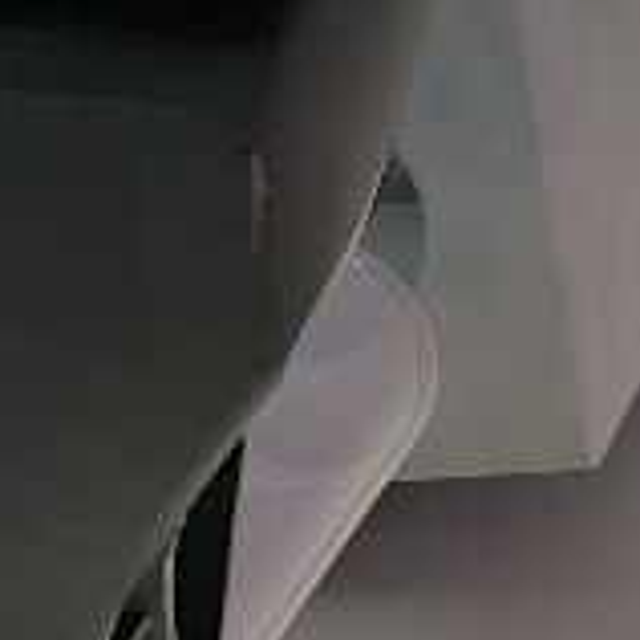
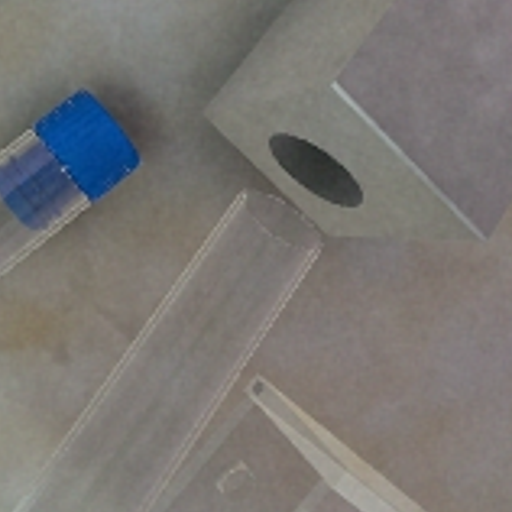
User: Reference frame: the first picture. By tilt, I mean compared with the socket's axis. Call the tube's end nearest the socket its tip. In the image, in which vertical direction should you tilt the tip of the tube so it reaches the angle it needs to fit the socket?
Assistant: Up
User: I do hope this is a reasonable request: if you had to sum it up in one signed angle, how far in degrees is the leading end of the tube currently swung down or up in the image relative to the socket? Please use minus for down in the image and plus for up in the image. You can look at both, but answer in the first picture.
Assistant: -3.1°
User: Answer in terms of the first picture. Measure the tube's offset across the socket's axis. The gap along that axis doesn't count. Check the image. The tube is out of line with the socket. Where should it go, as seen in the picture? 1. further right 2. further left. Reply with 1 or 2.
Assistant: 2
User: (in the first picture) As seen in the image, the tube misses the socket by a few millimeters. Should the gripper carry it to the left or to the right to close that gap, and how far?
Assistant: To the left, 3.2 mm
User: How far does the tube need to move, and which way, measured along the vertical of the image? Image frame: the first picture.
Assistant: 4.8 mm toward the top
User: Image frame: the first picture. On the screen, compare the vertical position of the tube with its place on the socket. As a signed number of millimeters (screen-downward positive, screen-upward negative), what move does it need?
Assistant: -4.8 mm
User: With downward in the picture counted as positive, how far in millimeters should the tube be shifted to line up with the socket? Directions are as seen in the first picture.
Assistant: -4.8 mm
